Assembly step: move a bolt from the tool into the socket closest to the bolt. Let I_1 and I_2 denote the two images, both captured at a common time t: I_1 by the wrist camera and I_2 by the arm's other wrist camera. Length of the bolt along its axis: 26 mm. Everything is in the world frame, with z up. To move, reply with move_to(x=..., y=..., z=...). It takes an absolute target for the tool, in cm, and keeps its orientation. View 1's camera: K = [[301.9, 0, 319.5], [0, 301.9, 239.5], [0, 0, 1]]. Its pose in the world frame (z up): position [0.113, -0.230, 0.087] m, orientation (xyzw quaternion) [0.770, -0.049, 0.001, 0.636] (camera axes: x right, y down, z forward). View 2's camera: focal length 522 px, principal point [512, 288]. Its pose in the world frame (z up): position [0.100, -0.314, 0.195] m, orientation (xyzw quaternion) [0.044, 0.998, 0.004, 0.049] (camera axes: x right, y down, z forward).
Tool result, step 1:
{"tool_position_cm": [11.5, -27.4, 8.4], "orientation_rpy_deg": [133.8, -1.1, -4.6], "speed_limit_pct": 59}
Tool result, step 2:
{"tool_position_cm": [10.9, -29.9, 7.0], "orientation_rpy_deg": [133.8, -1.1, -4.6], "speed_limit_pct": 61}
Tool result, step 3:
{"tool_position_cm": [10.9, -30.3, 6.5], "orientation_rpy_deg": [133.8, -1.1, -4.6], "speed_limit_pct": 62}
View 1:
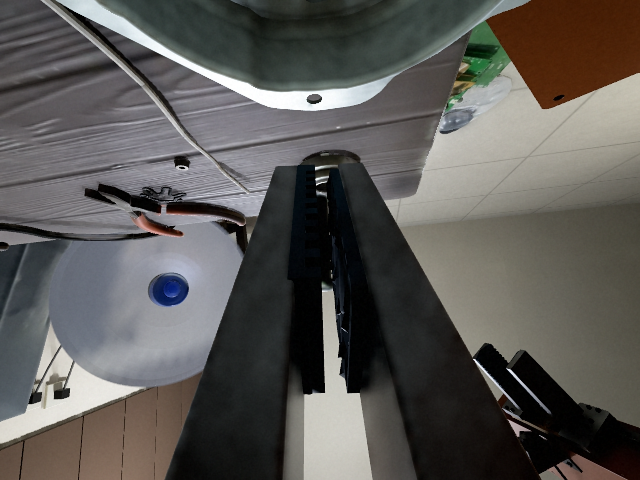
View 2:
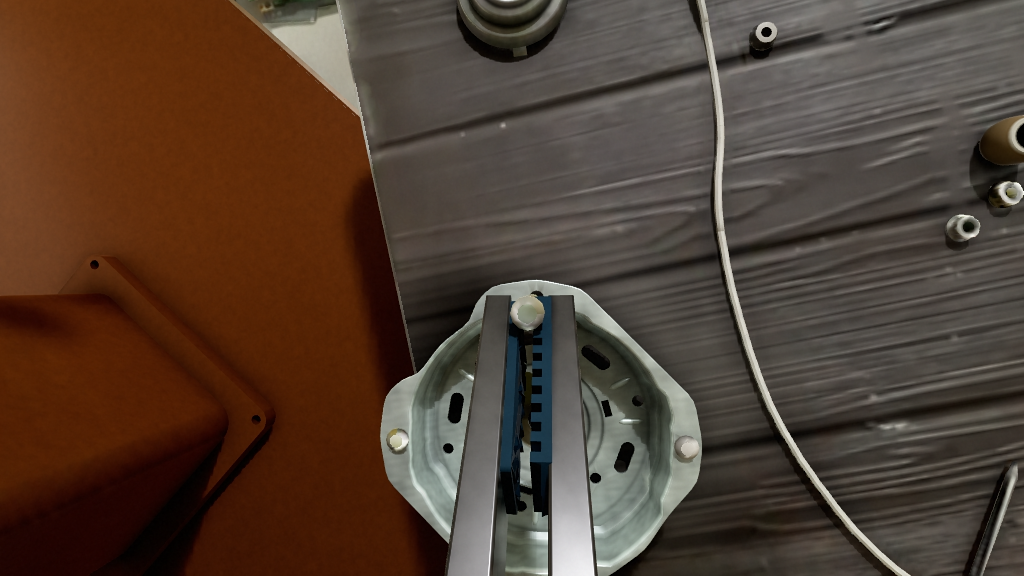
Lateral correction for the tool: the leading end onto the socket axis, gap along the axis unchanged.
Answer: move_to(x=10.9, y=-30.3, z=6.5)
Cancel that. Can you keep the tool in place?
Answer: move_to(x=10.9, y=-30.3, z=6.5)
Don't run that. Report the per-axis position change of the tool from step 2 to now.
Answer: [0.0, -0.4, -0.5]
